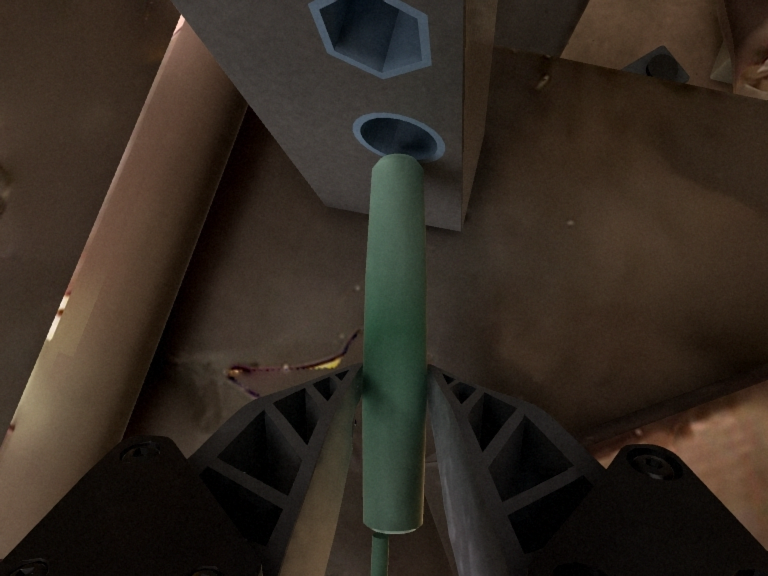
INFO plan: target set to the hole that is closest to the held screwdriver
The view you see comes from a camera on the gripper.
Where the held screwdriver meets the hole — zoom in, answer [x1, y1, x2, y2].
[220, 50, 520, 350]
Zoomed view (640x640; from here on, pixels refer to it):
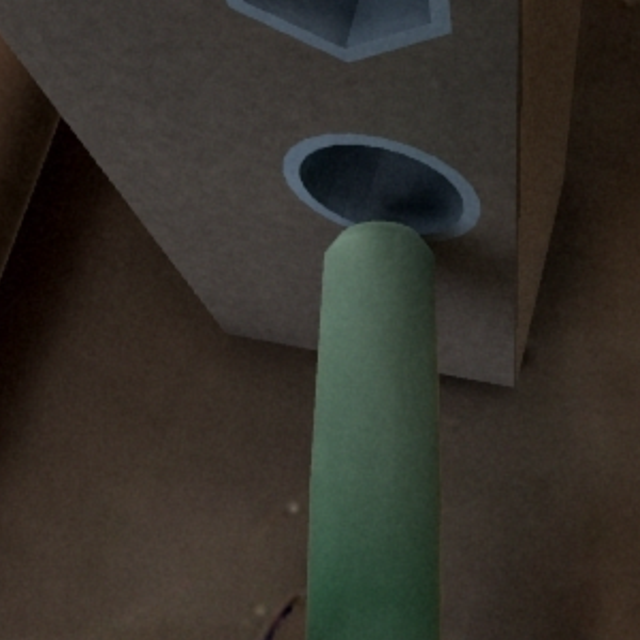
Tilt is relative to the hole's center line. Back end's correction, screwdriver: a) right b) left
b
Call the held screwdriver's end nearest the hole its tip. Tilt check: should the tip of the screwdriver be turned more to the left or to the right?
right
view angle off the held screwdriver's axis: 63.6 degrees
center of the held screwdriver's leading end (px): [379, 233]
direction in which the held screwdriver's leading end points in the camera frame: [0.02, -0.98, 0.18]
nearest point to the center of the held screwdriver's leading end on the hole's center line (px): [379, 199]
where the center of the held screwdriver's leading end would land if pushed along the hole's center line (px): [381, 226]
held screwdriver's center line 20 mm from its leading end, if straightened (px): [341, 379]
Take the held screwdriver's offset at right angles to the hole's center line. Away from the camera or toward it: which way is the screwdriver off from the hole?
away
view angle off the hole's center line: 63.1 degrees
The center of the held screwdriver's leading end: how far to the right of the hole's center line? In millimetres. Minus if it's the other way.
1.1
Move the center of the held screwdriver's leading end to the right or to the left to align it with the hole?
left
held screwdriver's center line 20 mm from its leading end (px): [376, 383]
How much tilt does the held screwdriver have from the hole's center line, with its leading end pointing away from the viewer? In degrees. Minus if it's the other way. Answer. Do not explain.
2.4
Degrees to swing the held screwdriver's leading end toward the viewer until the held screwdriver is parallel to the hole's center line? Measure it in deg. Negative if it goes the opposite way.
2.4
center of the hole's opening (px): [380, 192]
